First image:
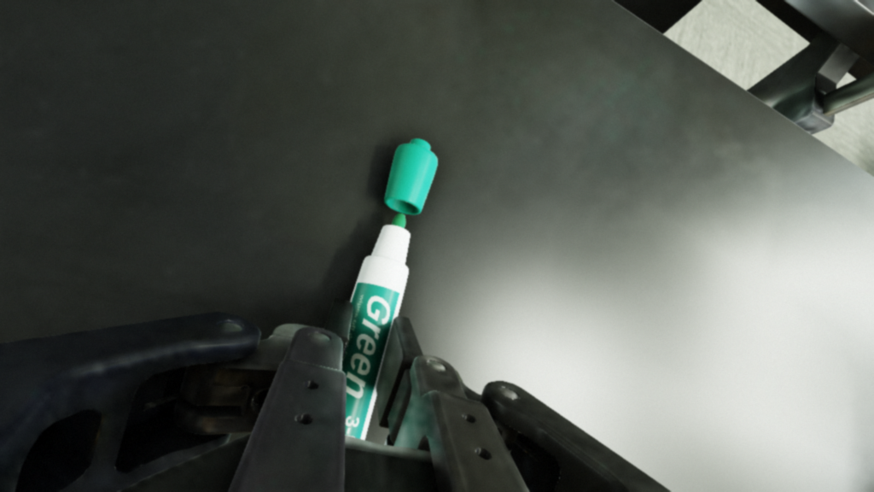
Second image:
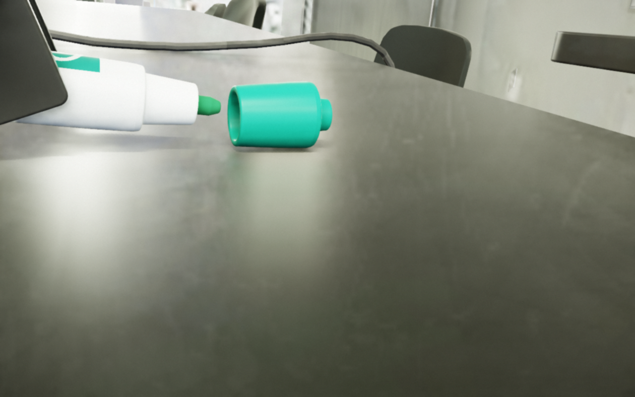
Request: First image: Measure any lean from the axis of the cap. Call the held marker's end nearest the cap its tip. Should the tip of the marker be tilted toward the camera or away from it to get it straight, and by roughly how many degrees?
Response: Toward the camera, 5°
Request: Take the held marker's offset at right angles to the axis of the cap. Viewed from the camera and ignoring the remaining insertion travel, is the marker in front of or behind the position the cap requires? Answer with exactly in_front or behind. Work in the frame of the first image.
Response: in_front
